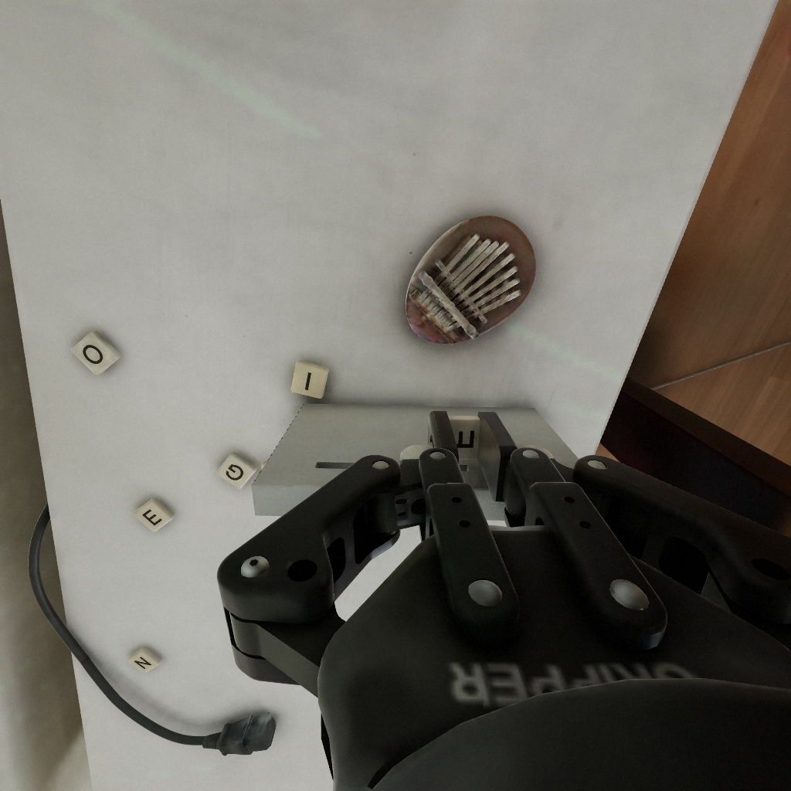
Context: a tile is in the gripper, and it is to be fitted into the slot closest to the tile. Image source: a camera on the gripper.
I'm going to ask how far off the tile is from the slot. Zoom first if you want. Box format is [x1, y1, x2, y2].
[410, 390, 520, 500]
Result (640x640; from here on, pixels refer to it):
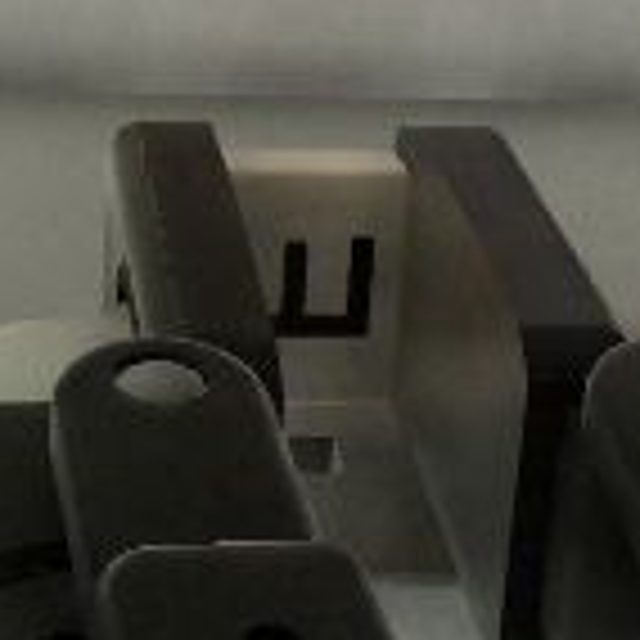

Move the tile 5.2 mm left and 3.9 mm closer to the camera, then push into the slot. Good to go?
Yes. It's already straight, so go ahead.

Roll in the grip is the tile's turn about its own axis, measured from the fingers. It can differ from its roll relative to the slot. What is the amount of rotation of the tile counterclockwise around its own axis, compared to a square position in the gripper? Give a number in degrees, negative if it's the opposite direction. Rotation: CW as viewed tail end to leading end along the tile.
-1

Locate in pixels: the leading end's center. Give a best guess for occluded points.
(283, 394)

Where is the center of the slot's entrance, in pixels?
(209, 452)

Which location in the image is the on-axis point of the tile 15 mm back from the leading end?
(294, 213)

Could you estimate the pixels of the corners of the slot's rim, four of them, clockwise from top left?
(75, 431), (334, 437), (346, 473), (79, 468)

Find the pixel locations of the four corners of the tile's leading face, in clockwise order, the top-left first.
(154, 379), (403, 380), (415, 410), (159, 408)

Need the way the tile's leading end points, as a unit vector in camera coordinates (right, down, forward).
[0.00, 0.95, 0.33]

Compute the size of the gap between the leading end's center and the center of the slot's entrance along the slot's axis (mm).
3.4 mm

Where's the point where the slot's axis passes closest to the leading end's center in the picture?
(211, 412)

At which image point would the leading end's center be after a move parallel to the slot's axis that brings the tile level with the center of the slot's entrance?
(279, 434)

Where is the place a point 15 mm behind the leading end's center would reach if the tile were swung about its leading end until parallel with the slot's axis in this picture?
(297, 215)
